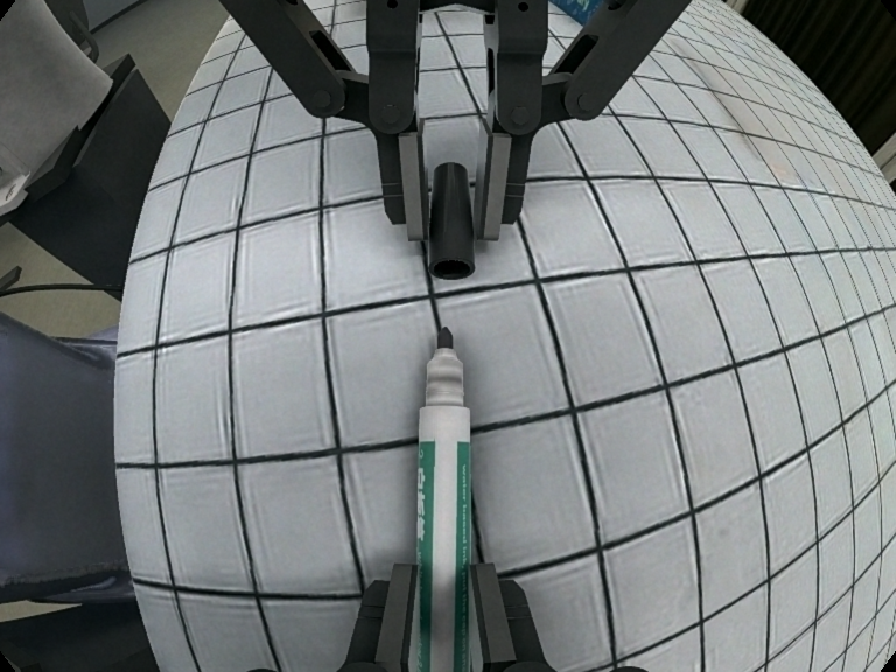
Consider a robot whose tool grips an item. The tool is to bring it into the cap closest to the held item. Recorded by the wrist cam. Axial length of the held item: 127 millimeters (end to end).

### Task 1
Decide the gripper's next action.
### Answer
Shift the item 2.2 mm to the right and 2.2 mm nearer to the camera. Then push it straight in.
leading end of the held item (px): (445, 327)
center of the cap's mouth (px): (451, 269)
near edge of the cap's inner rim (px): (451, 260)
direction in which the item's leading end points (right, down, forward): [0.00, -0.94, 0.33]
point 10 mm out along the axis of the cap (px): (452, 297)
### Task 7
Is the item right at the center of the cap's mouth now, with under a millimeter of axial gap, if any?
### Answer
no
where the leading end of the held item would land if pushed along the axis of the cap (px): (445, 272)
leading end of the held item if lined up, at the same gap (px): (452, 324)
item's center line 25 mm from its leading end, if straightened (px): (445, 406)
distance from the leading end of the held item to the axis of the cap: 3.2 mm
